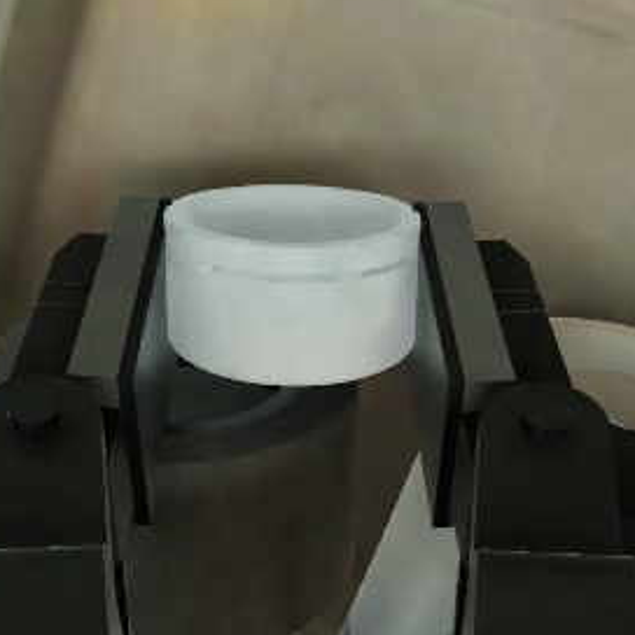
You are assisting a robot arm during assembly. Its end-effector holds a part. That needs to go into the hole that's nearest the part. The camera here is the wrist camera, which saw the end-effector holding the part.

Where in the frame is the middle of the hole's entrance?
[172, 360]
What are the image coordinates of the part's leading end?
[291, 341]
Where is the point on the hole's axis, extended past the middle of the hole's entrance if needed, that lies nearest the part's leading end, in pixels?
[170, 311]
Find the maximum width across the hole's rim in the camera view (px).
238 px
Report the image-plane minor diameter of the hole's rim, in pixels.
115 px
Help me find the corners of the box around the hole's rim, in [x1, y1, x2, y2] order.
[53, 308, 292, 423]
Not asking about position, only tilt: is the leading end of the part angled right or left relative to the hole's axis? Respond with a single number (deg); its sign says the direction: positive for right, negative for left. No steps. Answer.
0
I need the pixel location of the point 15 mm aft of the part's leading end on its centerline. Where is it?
[292, 225]
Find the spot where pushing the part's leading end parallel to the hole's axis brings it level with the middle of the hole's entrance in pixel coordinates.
[290, 391]
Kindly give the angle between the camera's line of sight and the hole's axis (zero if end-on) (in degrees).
60°
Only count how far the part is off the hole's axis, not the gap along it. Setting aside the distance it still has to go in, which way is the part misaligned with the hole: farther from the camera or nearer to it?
Nearer
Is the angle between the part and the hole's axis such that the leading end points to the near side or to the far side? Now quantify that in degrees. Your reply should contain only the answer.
near side, 7°
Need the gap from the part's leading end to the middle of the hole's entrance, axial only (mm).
7.4 mm
